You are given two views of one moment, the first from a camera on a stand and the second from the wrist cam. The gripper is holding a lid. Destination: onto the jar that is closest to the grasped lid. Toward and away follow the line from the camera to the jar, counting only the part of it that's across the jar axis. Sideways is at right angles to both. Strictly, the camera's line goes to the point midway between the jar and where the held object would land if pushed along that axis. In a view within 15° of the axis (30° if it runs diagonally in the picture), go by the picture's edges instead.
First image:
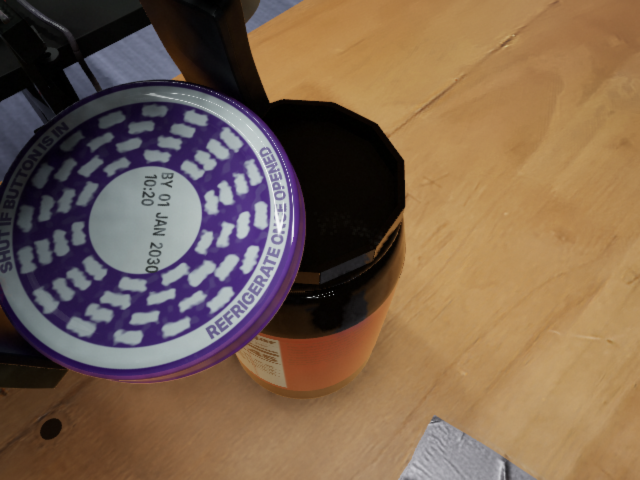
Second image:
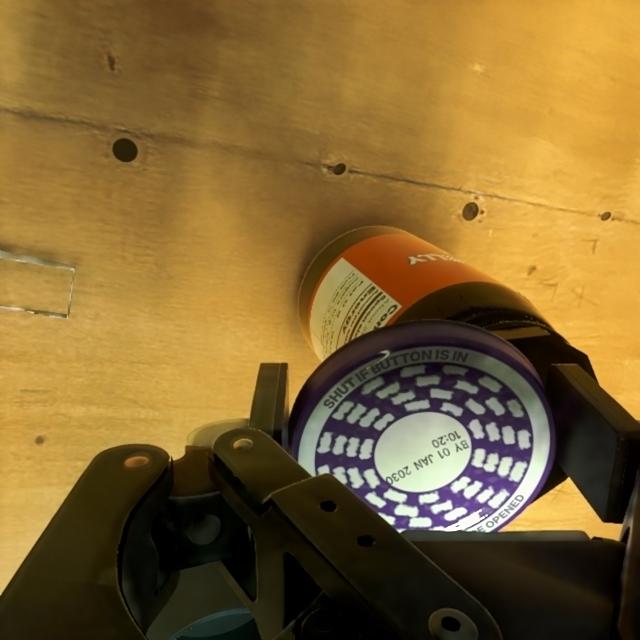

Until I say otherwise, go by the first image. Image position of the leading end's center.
(157, 228)
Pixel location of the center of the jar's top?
(298, 176)
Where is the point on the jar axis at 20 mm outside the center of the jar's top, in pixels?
(296, 125)
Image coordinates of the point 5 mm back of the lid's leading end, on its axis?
(148, 221)
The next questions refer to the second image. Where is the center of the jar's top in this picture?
(515, 428)
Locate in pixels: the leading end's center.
(417, 436)
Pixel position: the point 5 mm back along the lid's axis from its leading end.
(421, 448)
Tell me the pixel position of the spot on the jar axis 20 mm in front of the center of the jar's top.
(556, 464)
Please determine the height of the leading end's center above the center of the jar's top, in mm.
14.0 mm
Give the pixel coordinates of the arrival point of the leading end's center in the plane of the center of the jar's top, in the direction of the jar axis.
(396, 411)
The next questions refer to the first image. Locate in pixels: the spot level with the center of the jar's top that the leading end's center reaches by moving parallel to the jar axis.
(173, 257)
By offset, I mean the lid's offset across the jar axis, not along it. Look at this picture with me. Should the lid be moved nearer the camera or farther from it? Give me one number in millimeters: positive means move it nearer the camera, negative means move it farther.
-16.0 mm
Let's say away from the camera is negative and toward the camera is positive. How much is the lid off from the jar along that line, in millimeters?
+16.0 mm
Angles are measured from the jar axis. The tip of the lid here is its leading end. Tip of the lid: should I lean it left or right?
Left.
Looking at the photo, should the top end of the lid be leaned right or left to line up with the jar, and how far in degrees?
Right, 6.8°
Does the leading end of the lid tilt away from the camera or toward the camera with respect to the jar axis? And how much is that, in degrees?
Away, 12.8°
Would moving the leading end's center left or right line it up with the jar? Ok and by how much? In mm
Right, 36.8 mm
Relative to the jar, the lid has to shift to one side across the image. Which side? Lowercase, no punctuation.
right
